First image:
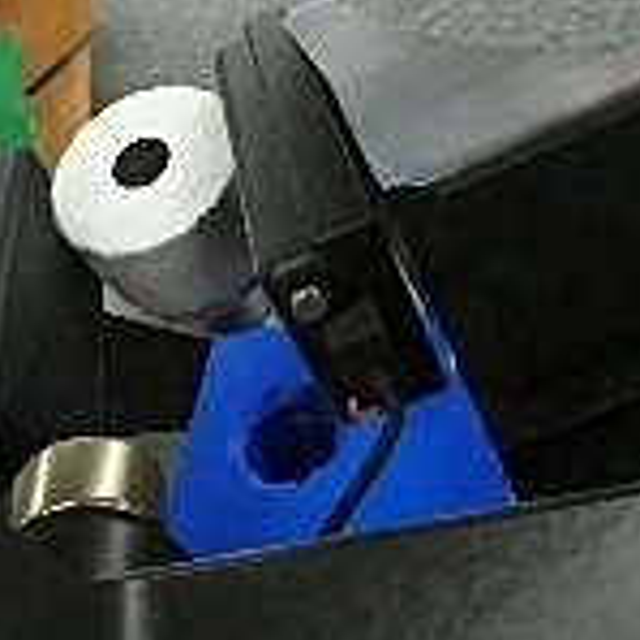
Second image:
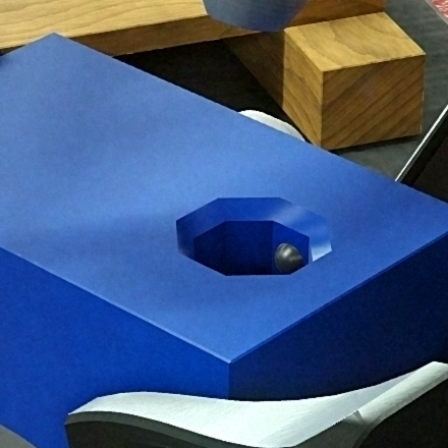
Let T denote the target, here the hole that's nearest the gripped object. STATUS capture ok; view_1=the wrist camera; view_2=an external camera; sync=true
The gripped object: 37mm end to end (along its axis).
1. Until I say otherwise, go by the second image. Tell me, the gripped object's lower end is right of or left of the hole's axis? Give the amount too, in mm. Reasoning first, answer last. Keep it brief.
Leading end at (245, 21), hole at (253, 236)
Gap along the axis ≈ 33.1 mm
Pushed straight in, it lands at (242, 228)
Its miss has a component of 11.1 px left
Scale that way ≈ 6.91 px/mm
Offset = 11.1 / 6.91 = 1.6 mm
=> left, 1.6 mm

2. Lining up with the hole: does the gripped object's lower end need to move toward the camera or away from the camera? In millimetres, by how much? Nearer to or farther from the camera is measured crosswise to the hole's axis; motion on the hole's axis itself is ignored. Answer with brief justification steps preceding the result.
The second image: leading end at (245, 21), hole at (253, 236)
The first image: leading end at (241, 303), hole at (285, 433)
Let g be the gap along the axis, d the offset away from the second image's camera, and s the offset to the right in the second image
s ≈ -1.6 mm
In the second image it looks 29.6 mm out along the axis: 0.86 g + 0.5 d = 29.6
In the first image it looks 20.7 mm out along the axis: 0.66 g - 0.73 d - 0.17 s = 20.7
Solving: g = 33.2 mm, d = 2.1 mm
=> toward, 2.1 mm

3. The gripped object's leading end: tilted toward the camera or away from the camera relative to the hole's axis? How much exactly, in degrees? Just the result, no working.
toward, 14°
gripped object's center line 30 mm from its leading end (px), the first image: (163, 194)
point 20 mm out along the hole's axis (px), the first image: (251, 358)
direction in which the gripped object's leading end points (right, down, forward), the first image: [0.32, 0.56, 0.77]
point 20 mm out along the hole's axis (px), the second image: (255, 112)
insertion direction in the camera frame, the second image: [0.00, 0.83, 0.56]
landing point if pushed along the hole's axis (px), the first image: (299, 435)
